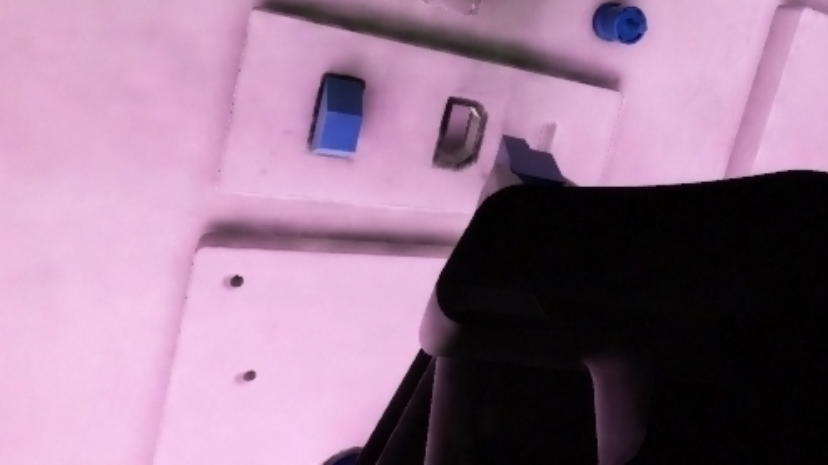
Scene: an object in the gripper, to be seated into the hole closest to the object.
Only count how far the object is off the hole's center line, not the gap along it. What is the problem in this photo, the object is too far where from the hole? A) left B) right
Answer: B

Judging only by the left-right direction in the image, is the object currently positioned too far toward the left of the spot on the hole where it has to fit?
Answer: No

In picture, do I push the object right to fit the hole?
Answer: No

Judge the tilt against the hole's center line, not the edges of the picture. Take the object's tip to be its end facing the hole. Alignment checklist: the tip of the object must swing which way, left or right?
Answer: left

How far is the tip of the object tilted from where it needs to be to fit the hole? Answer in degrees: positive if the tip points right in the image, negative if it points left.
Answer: +14°
